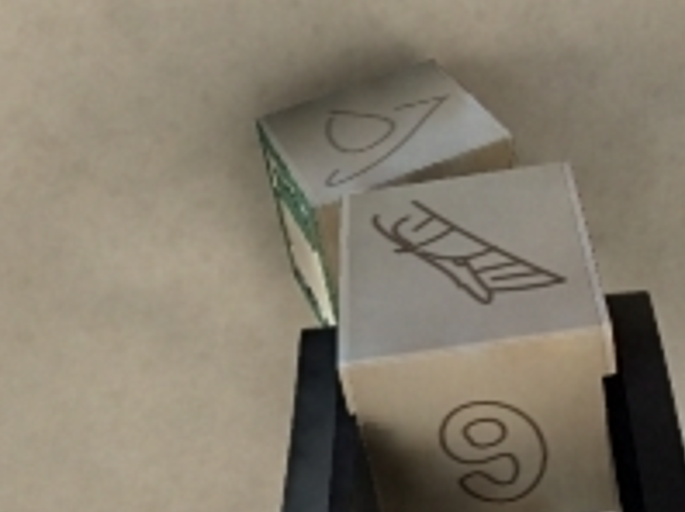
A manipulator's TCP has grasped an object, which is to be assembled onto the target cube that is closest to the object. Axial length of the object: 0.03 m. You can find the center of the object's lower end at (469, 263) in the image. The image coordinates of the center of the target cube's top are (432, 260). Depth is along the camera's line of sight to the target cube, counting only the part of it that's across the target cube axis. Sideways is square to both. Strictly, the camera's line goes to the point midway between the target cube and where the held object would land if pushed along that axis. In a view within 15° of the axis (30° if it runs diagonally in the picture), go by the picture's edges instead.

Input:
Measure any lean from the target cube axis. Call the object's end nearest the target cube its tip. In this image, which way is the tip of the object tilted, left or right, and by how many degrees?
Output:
Right, 21 degrees
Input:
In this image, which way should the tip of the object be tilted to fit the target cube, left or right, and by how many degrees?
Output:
Left, 21 degrees
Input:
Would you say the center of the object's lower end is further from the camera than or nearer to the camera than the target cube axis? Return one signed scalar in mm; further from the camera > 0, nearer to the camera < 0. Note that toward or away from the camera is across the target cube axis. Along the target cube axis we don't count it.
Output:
-2.0
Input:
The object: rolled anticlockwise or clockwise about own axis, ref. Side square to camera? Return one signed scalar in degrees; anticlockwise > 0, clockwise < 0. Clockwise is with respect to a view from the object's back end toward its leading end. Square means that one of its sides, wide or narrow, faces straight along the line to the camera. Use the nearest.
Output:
+2
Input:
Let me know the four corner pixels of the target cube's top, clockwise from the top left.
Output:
(311, 208), (513, 133), (541, 307), (353, 386)
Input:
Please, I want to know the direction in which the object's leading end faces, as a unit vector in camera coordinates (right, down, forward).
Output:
[-0.05, -0.45, 0.89]
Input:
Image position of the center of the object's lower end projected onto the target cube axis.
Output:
(455, 290)
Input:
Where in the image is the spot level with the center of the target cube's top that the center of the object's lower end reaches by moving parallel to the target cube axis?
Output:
(446, 234)
